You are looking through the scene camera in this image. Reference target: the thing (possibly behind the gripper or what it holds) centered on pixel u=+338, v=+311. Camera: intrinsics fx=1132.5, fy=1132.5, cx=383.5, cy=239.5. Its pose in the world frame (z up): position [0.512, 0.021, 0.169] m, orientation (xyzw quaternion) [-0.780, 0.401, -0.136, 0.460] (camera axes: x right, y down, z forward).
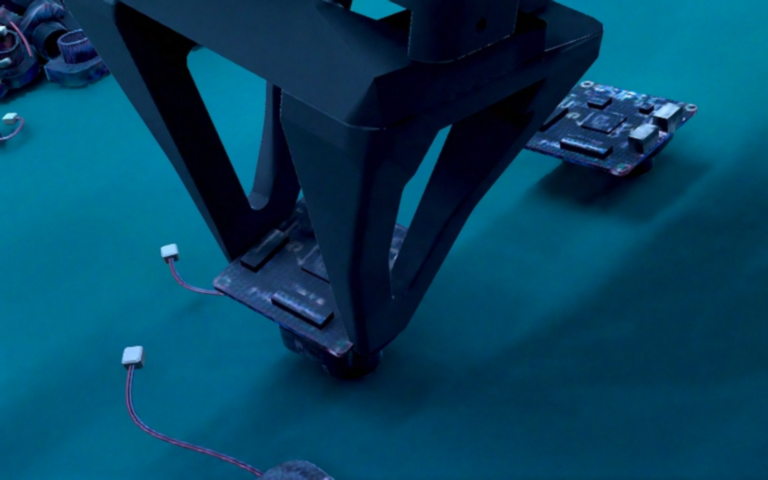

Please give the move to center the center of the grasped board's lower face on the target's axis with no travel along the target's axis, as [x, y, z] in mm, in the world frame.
[0.3, 0.2, 0.0]

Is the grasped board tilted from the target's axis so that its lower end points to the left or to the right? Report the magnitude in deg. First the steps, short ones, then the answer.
Lower end at (328, 269)
10 mm back along its center line: (323, 239)
If it were straight, that would be at (320, 233)
The difference has a component of 1.9 px to the right
At about 4.53 px/mm, that's 1.9 / 4.53 = 0.4 mm
Its top leans asin(0.4 / 10) = 2° that way, so its lower end points to the left
So: left, 2 degrees

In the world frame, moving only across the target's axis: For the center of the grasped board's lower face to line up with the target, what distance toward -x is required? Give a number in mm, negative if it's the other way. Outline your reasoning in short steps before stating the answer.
Move to the right ≈ 0.2 mm, along [0.76, -0.64, 0.00]
Move further from the camera ≈ 0.3 mm, along [0.64, 0.76, 0.00]
x: 0.2 × 0.76 + 0.3 × 0.64 = 0.3 mm
So: -0.3

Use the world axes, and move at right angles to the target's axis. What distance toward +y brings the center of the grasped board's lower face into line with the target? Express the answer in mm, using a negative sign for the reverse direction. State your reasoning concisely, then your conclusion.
Move to the right ≈ 0.2 mm, along [0.76, -0.64, 0.00]
Move further from the camera ≈ 0.3 mm, along [0.64, 0.76, 0.00]
y: 0.2 × -0.64 + 0.3 × 0.76 = 0.1 mm
So: 0.1

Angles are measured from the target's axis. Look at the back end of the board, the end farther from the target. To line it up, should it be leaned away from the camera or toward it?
Away

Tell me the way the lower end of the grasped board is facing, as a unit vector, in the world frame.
[0.11, 0.20, -0.97]

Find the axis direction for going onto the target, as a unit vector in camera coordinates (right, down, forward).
[0.16, 0.83, 0.54]

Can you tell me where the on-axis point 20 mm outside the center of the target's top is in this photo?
(322, 240)

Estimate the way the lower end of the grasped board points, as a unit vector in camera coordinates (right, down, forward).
[0.08, 0.70, 0.71]

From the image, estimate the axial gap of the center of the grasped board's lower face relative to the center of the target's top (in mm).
12.1 mm

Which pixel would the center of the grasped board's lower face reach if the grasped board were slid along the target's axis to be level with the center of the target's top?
(338, 312)
